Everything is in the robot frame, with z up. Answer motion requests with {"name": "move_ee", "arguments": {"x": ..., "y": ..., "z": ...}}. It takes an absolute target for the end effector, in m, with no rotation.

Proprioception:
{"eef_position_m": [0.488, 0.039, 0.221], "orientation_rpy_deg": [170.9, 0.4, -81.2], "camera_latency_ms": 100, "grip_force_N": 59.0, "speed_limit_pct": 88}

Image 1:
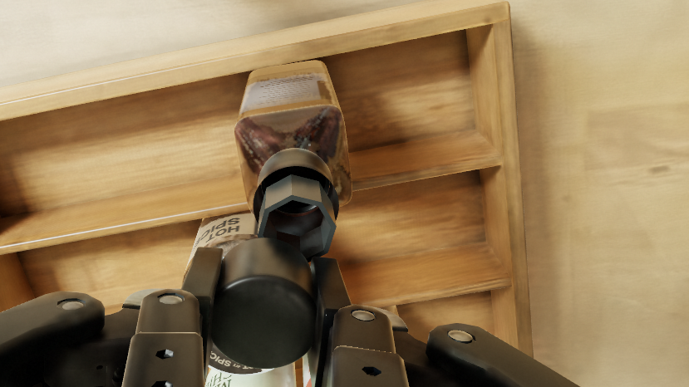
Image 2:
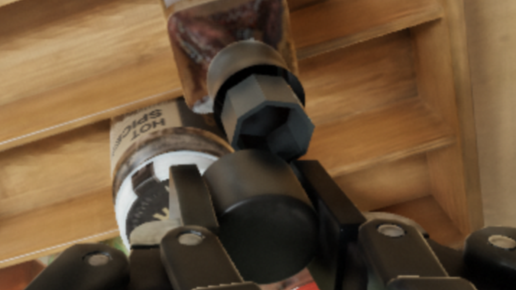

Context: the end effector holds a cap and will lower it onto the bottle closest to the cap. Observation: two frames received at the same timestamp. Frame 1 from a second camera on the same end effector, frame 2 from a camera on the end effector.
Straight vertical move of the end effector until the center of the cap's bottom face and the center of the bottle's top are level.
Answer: {"name": "move_ee", "arguments": {"x": 0.488, "y": 0.039, "z": 0.214}}
